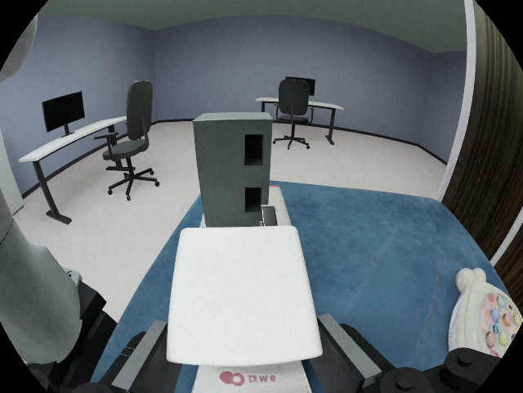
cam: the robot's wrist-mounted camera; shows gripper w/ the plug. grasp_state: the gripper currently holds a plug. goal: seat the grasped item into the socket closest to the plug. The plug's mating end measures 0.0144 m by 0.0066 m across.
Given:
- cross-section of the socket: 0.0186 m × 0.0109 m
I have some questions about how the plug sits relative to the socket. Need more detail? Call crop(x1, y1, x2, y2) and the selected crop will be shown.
crop(160, 130, 360, 330)
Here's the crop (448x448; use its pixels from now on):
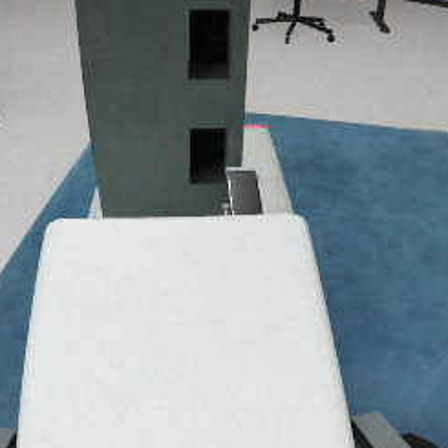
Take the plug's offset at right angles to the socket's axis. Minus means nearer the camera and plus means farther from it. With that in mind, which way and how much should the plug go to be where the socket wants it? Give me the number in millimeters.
+8.1 mm
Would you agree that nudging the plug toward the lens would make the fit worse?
Yes
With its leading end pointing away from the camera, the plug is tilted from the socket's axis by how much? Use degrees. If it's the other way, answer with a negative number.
-13.6
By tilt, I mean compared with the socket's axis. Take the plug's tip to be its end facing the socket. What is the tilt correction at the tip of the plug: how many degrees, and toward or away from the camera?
13.6° away from the camera
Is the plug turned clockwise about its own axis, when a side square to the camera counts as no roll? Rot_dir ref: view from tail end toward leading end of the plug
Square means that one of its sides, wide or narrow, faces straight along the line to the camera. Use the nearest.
Yes
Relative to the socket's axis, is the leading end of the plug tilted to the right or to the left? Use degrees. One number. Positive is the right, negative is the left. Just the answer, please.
-1.0
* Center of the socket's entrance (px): (208, 157)
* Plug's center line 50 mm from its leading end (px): (267, 411)
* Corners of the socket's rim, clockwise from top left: (188, 128), (227, 128), (226, 183), (189, 183)
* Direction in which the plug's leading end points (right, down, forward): [-0.09, -0.71, 0.70]
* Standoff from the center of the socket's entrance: 26.1 mm
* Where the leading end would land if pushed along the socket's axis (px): (230, 130)
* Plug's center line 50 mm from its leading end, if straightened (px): (263, 388)
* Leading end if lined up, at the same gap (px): (210, 216)
